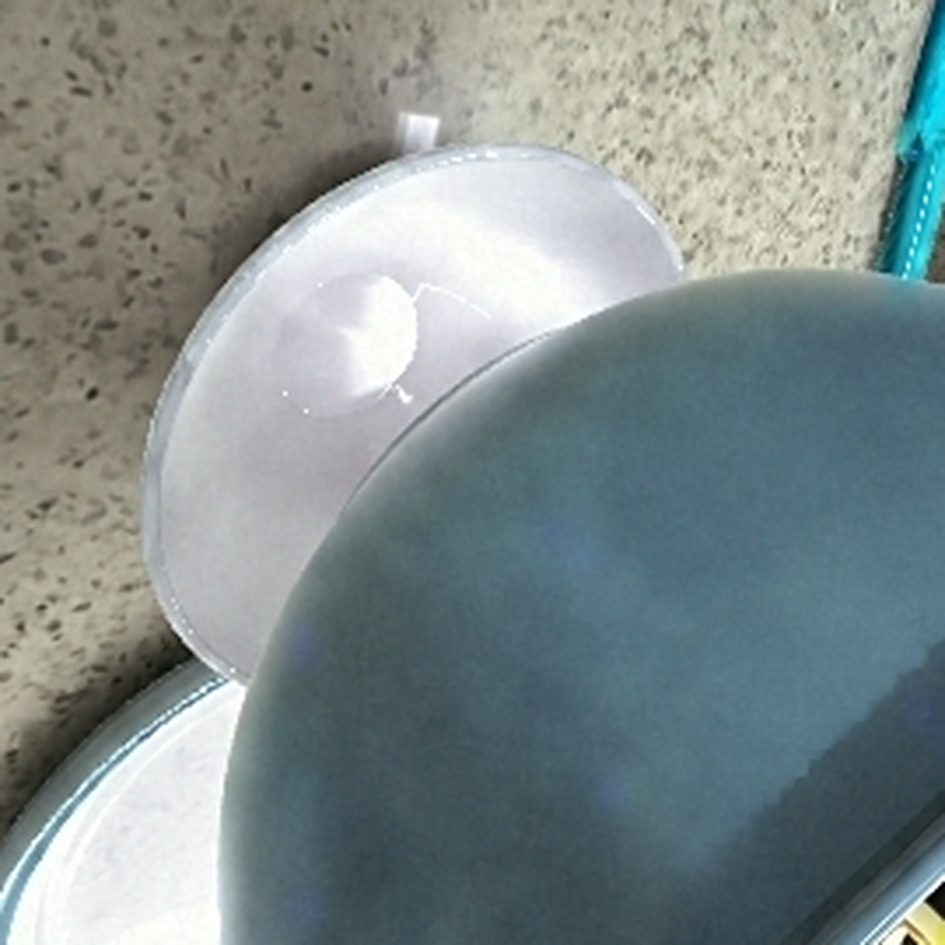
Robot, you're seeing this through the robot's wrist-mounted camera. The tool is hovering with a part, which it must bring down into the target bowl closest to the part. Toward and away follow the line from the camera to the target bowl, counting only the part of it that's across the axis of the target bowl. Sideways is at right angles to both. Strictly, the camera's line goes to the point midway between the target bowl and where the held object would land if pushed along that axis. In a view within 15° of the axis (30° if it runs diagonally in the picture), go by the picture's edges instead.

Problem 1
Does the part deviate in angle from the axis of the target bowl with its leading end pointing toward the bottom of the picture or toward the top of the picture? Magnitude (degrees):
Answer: 6° up
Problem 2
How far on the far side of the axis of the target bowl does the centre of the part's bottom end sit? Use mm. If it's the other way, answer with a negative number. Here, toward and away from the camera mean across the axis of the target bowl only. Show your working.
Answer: Leading end at [505, 489], target bowl at [455, 451]
Gap along the axis ≈ 21.8 mm
Pushed straight in, it lands at [447, 434]
Its miss has a component of 17.5 px nearer to the camera
Scale that way ≈ 3.53 px/mm
Offset = 17.5 / 3.53 = 5.0 mm
So: -5.0
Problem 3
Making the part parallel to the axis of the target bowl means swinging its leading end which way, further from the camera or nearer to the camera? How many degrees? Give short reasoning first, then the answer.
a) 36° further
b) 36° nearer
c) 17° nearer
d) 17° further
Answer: If it were straight, the part would be seen about 48° from end-on
It's seen about 65° from end-on
Its tail end leans 65 - 48 = 17° further from the camera, so its leading end points nearer to the camera
So: d
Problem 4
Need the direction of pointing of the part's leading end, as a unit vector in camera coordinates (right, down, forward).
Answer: [-0.57, -0.60, 0.57]
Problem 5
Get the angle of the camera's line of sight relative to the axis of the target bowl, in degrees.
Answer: 44
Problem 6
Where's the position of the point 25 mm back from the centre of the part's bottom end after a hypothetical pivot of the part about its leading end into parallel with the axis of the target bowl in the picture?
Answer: [587, 565]
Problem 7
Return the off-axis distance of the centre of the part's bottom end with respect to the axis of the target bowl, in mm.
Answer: 5.1
